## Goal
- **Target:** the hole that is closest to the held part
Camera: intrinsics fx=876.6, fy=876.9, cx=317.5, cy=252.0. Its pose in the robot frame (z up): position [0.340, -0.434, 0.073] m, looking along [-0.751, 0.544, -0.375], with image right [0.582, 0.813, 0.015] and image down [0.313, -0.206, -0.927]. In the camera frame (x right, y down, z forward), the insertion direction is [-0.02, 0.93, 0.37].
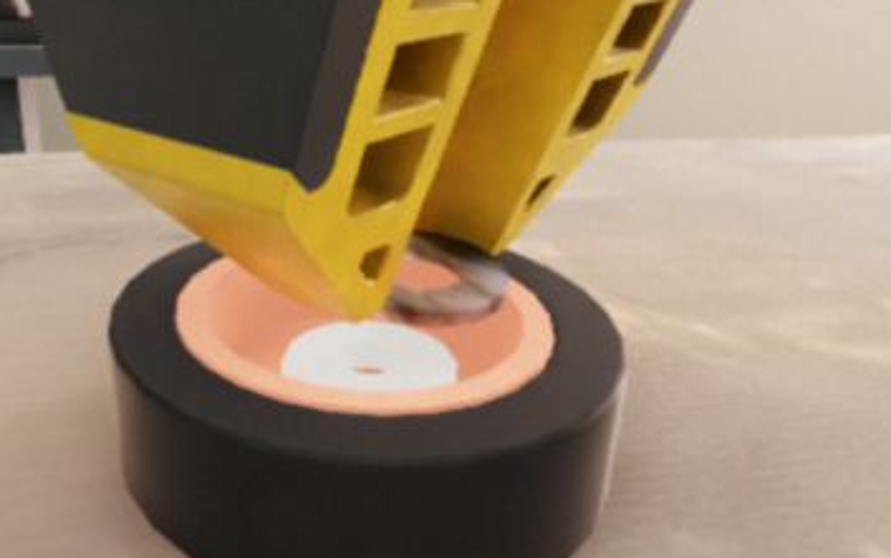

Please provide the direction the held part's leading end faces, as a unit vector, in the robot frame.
[-0.08, 0.00, -1.00]
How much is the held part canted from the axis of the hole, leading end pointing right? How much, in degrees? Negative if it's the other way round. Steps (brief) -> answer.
Leading end at (415,279)
10 mm back along its center line: (423,215)
If it were straight, that would be at (419,213)
The difference has a component of 4.1 px right
At about 7.29 px/mm, that's 4.1 / 7.29 = 0.6 mm
Its top leans asin(0.6 / 10) = 3° that way, so its leading end points left
Answer: -3
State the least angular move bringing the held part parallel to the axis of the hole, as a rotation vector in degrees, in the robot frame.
[0, -5, 0]
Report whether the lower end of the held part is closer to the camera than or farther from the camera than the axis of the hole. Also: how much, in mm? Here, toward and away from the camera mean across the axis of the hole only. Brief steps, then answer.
Leading end at (415,279), hole at (362,305)
Gap along the axis ≈ 1.4 mm
Pushed straight in, it lands at (414,288)
Its miss has a component of 19.3 px farther from the camera
Scale that way ≈ 2.99 px/mm
Offset = 19.3 / 2.99 = 6.5 mm
Answer: farther, 6.5 mm
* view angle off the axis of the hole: 65°
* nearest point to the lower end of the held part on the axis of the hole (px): (363,296)
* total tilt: 5°
